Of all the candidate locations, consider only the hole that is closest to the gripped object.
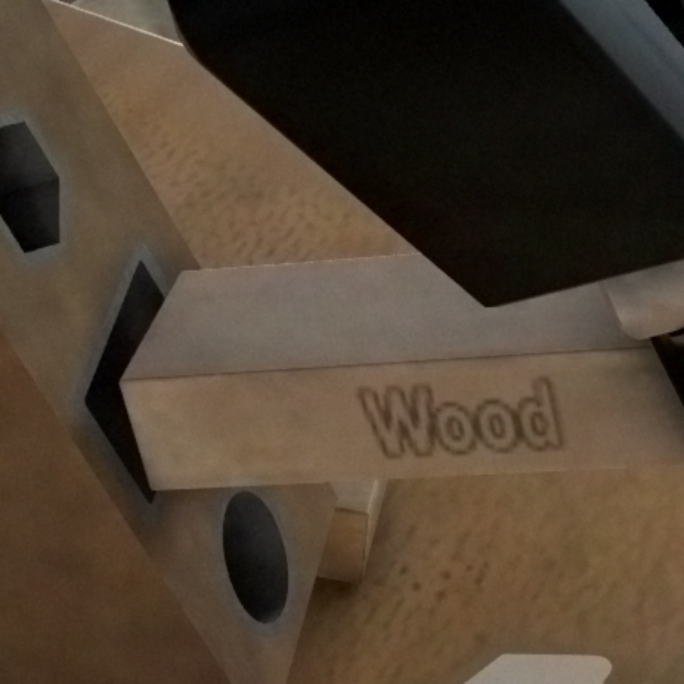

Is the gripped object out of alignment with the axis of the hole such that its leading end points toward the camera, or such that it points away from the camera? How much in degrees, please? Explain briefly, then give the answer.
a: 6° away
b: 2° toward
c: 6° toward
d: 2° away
If it were straight, the gripped object would be seen about 62° from end-on
It's seen about 68° from end-on
Its back end leans 68 - 62 = 6° away from the camera, so its leading end points toward the camera
=> c

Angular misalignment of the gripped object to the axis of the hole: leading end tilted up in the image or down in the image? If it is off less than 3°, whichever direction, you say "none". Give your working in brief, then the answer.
Leading end at (165, 379)
50 mm back along its center line: (594, 352)
If it were straight, that would be at (569, 278)
The difference has a component of 78.6 px down in the image
At about 9.35 px/mm, that's 78.6 / 9.35 = 8.4 mm
Its back end leans asin(8.4 / 50) = 10° that way, so its leading end points up in the image
=> Up

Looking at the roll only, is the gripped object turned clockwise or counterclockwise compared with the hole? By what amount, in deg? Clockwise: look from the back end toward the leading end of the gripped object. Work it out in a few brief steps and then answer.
Across its leading end, its midline runs from (149, 324) to (180, 432)
Matched to the hole, that would run from (146, 329) to (182, 427)
So it's rolled about 8° clockwise
=> Clockwise, 8°

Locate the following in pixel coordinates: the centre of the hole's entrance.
(145, 380)

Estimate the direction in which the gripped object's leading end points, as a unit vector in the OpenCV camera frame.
[-0.94, 0.07, 0.33]

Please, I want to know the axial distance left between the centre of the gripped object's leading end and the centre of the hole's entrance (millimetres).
2.7 mm

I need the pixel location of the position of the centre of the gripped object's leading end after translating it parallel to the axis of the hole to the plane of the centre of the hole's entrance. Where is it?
(144, 384)

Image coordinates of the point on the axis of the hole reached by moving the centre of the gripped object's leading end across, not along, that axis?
(166, 375)
